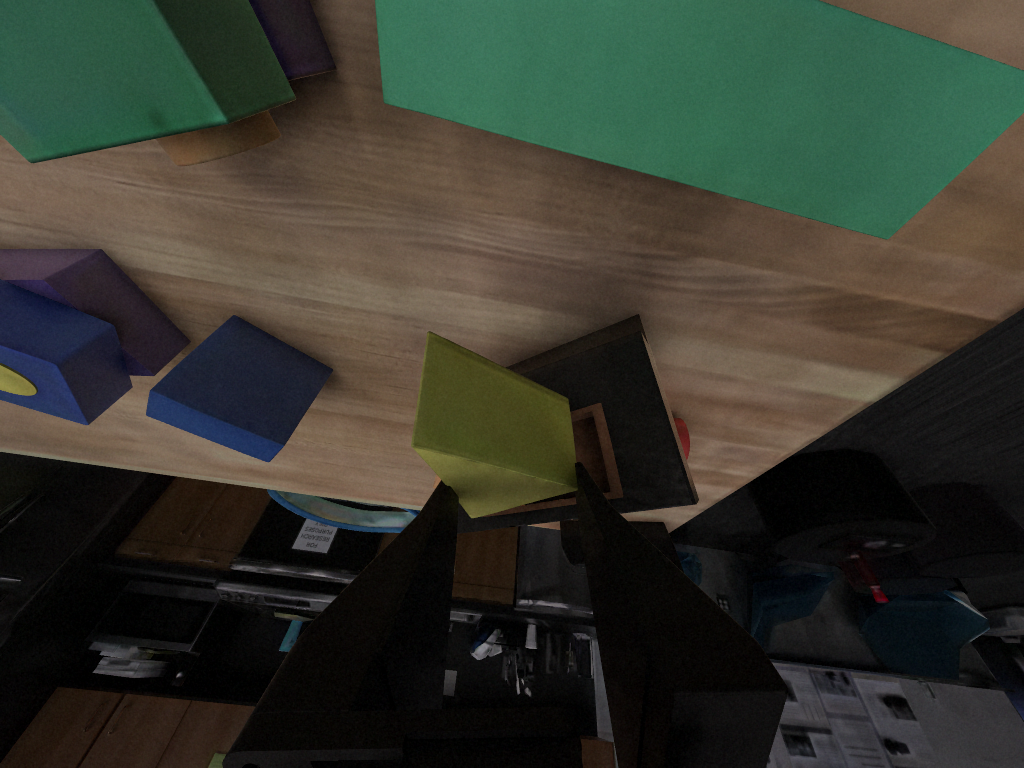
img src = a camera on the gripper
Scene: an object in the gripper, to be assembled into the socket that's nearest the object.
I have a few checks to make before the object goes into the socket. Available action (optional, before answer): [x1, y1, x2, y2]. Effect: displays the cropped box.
[330, 340, 700, 710]
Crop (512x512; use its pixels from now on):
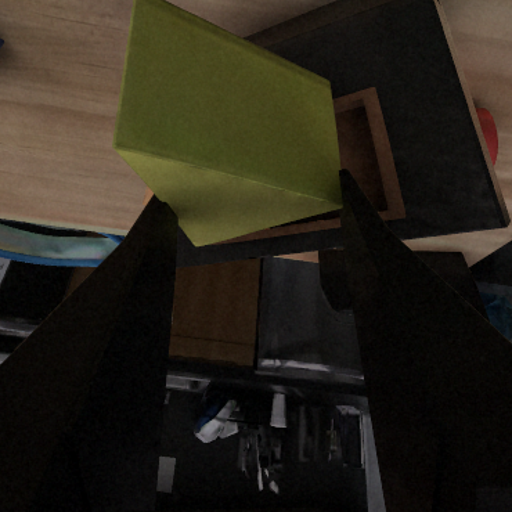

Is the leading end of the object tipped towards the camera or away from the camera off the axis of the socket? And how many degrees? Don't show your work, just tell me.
towards, 19°

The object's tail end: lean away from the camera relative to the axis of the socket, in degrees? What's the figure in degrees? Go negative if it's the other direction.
19

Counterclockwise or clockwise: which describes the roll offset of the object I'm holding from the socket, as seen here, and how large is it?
Counterclockwise, 3°.

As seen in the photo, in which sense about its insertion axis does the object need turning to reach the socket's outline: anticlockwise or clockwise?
clockwise

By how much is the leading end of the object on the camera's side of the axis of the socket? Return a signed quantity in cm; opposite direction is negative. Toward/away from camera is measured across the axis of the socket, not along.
0.33

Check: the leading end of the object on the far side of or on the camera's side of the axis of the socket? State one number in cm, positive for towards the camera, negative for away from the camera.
0.33

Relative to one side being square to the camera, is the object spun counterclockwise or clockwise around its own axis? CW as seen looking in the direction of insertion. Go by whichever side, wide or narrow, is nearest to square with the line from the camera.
counterclockwise

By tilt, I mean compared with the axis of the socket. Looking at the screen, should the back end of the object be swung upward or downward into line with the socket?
downward
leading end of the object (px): x=260, y=171
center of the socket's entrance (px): x=287, y=171
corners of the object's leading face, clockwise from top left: x=200, y=148, x=332, y=82, x=350, y=207, x=197, y=247
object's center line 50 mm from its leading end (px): x=132, y=138
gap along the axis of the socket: 2.77 cm
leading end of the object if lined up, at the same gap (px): x=252, y=170
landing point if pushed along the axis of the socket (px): x=294, y=171
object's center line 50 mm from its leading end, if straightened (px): x=164, y=169
